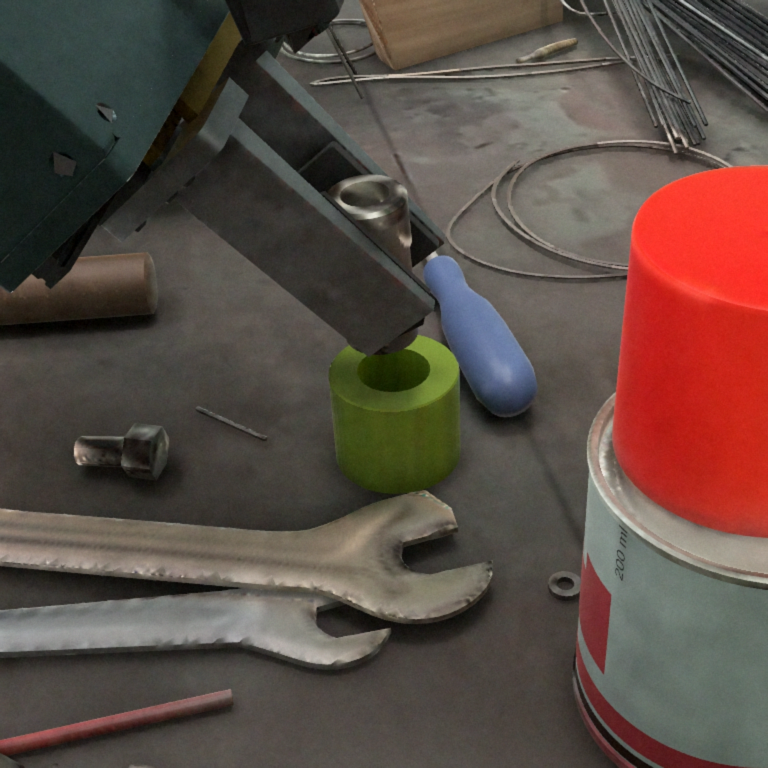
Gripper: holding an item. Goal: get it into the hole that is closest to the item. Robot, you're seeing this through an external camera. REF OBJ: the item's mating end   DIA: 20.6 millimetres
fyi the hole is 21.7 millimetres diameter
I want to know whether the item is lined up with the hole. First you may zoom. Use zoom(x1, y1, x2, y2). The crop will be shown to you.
zoom(140, 60, 570, 490)
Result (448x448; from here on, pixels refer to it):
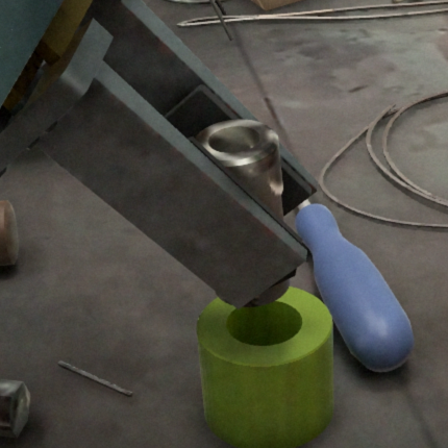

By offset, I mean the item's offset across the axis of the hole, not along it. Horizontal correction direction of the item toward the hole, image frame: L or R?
R

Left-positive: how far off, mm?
3 mm

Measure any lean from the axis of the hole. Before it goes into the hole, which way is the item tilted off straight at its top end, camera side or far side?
Camera side

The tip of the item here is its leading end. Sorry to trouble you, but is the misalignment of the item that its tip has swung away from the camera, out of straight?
Yes

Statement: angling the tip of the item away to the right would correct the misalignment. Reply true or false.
false

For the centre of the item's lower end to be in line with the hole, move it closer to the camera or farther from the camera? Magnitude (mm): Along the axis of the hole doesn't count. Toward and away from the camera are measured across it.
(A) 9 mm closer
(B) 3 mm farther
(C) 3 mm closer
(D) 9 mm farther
D
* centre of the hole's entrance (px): (264, 322)
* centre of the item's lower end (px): (252, 283)
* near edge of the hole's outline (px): (265, 345)
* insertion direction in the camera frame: [0.05, 0.80, 0.60]
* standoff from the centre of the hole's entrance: 20 mm
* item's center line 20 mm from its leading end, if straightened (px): (248, 219)
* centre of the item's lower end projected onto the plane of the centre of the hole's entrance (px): (255, 342)
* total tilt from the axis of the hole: 3°
